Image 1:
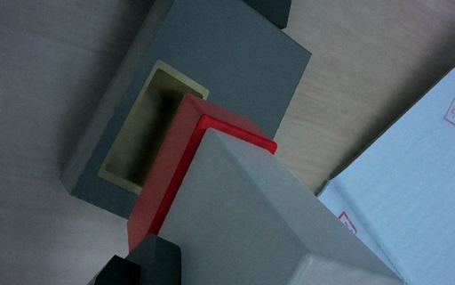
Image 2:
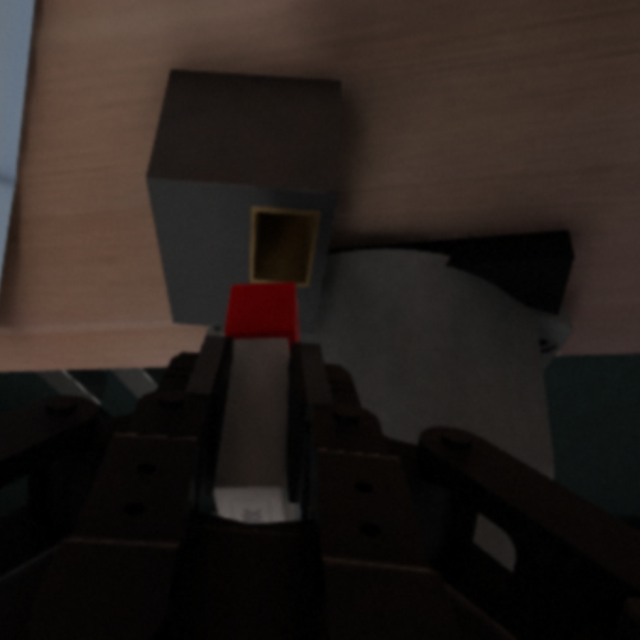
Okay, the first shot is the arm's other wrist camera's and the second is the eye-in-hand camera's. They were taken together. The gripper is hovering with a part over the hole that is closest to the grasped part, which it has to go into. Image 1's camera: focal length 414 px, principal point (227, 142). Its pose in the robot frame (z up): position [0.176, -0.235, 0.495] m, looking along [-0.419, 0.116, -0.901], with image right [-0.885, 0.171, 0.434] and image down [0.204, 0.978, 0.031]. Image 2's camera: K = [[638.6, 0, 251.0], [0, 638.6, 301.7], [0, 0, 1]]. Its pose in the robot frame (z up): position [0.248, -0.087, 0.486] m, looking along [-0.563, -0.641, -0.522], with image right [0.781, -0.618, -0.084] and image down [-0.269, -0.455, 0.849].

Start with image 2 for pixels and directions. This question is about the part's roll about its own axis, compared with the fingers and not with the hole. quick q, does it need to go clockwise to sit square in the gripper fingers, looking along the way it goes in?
yes
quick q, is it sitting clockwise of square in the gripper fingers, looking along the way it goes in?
no
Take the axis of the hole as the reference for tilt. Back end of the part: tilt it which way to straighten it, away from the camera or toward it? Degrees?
Away from the camera, 19.4°
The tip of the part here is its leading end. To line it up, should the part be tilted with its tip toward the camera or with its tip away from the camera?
Tilt it 19.4° with its tip toward the camera.
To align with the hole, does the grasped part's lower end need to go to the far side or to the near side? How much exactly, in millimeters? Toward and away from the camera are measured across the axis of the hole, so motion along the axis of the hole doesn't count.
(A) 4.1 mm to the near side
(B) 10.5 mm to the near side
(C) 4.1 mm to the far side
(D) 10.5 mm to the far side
D
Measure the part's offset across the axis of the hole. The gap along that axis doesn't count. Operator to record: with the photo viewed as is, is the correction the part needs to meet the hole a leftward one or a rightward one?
Rightward
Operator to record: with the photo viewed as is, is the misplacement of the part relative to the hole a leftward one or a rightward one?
Leftward
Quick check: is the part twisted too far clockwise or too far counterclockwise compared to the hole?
counterclockwise
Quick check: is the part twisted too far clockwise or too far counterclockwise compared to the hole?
counterclockwise
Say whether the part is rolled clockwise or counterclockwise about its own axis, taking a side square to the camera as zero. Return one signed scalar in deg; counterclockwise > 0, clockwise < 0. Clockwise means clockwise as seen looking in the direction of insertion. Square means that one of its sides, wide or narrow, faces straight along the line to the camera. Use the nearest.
8.0
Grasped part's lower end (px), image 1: (187, 171)
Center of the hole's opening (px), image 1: (156, 130)
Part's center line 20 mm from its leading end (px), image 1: (203, 207)
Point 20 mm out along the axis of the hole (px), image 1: (175, 131)
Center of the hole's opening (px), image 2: (282, 250)
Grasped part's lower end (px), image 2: (269, 332)
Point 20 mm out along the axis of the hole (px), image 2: (278, 299)
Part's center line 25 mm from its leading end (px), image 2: (264, 394)
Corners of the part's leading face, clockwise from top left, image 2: (230, 283), (296, 280), (303, 376), (245, 378)
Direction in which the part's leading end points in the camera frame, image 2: [0.07, -0.63, 0.78]
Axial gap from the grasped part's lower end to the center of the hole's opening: 38.4 mm
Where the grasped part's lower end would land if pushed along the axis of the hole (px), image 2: (277, 230)
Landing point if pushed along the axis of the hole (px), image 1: (148, 161)
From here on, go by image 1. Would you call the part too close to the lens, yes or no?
Yes
